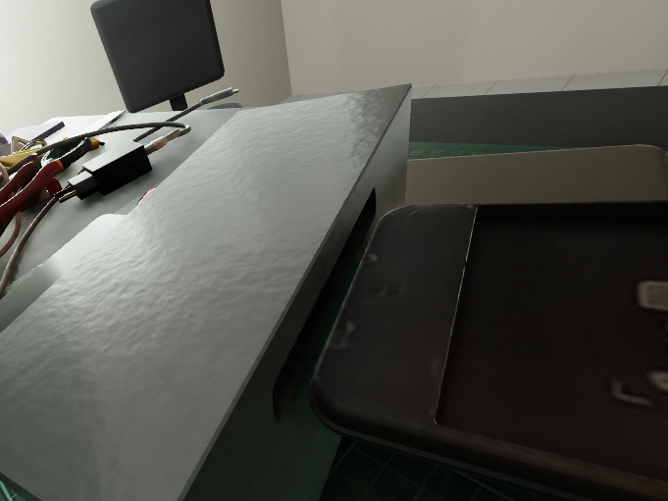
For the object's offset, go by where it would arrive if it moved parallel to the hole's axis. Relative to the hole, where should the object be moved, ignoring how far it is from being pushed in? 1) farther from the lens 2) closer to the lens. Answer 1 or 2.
2

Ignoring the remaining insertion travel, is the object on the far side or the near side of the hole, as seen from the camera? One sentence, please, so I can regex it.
It is on the far side.

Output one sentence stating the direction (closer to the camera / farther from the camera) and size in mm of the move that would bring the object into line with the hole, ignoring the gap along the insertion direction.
Move it 4.6 mm closer to the camera.

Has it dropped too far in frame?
Yes

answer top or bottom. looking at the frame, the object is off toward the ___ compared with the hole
bottom

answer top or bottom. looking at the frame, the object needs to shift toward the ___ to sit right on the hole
top
